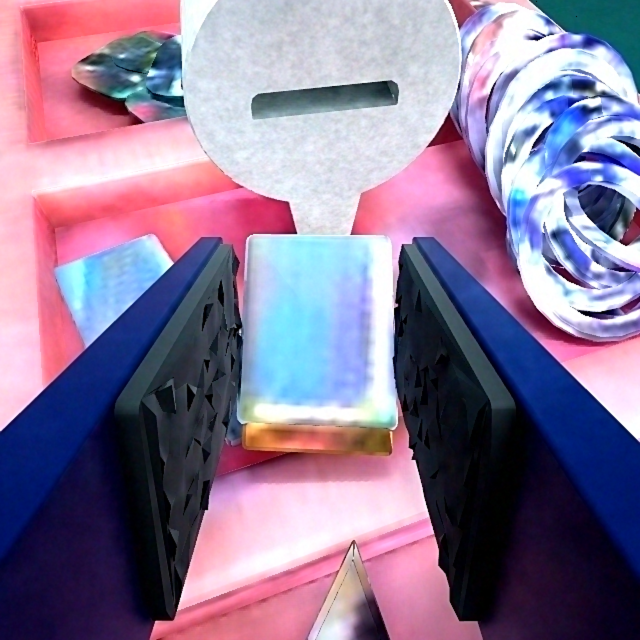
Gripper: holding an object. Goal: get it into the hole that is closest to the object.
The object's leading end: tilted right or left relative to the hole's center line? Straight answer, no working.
right

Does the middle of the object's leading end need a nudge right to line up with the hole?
yes

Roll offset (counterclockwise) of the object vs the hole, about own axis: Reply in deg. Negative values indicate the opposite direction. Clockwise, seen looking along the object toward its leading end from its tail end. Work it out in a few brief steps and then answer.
Across its leading end, its midline runs from (249, 229) to (390, 236)
Matched to the hole, that would run from (249, 232) to (391, 234)
So it's rolled about 5° clockwise
=> -5

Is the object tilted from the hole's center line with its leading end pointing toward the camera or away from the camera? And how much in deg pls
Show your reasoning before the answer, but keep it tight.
If it were straight, the object would be seen about 47° from end-on
It's seen about 67° from end-on
Its tail end leans 67 - 47 = 20° away from the camera, so its leading end points toward the camera
=> toward, 20 deg

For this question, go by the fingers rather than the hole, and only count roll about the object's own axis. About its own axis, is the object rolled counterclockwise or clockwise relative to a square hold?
clockwise

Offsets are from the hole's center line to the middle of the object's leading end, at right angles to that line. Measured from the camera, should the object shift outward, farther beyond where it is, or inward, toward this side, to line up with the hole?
Inward

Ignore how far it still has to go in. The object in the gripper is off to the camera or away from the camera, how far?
Away from the camera, 9.6 mm.
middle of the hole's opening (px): (325, 99)
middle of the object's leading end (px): (320, 233)
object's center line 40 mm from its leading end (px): (320, 450)
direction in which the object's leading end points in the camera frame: [0.00, -0.97, 0.23]
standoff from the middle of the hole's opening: 25.7 mm
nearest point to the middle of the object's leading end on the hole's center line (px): (351, 185)
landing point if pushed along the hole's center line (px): (301, 148)
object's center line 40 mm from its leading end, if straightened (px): (365, 429)
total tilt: 23 deg
